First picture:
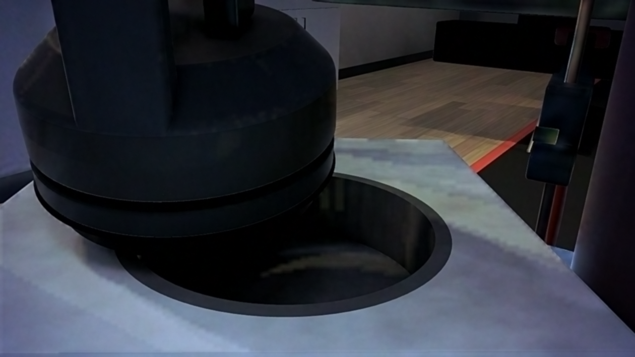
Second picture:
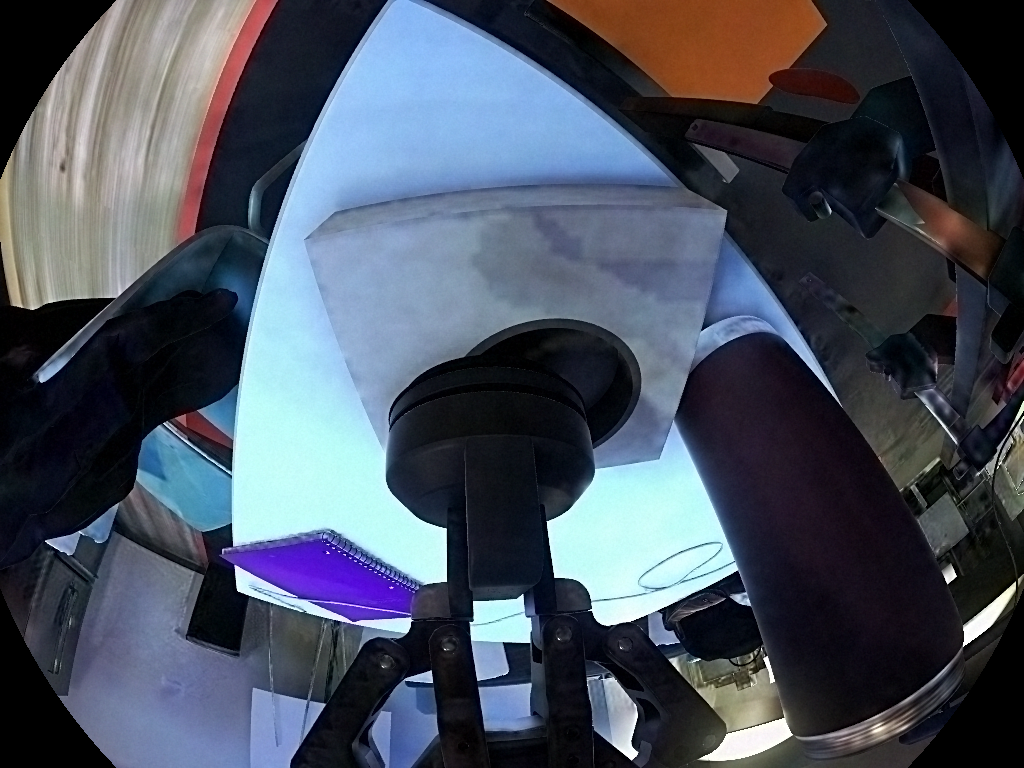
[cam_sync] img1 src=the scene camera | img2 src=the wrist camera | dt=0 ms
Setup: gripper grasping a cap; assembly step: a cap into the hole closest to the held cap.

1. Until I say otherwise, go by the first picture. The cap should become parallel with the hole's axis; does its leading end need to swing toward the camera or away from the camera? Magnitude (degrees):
toward, 11°

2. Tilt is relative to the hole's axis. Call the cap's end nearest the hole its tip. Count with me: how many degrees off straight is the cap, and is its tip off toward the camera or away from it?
11 degrees, away from the camera.

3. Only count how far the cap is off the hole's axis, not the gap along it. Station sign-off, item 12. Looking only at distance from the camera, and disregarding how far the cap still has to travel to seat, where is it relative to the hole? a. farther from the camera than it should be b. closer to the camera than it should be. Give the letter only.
a

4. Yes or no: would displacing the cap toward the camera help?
Yes

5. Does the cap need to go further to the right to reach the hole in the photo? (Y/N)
Y

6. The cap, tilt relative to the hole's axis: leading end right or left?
right

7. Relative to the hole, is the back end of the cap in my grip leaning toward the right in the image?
No

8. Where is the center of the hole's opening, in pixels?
(286, 221)

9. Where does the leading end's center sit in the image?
(194, 177)

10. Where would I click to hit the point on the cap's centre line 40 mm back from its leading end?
(180, 34)

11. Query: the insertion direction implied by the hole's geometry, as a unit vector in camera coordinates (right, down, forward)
[-0.03, 0.94, 0.34]

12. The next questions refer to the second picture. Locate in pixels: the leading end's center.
(486, 412)

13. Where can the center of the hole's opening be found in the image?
(546, 404)

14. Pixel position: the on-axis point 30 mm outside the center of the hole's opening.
(557, 458)

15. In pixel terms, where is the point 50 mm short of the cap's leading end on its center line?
(495, 532)

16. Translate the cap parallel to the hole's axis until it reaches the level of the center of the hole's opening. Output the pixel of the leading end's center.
(486, 396)

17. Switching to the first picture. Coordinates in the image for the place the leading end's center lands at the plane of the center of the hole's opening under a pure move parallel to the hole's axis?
(196, 207)

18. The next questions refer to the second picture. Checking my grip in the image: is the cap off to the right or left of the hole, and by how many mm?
Left, 25 mm

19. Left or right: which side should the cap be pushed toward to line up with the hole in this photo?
right
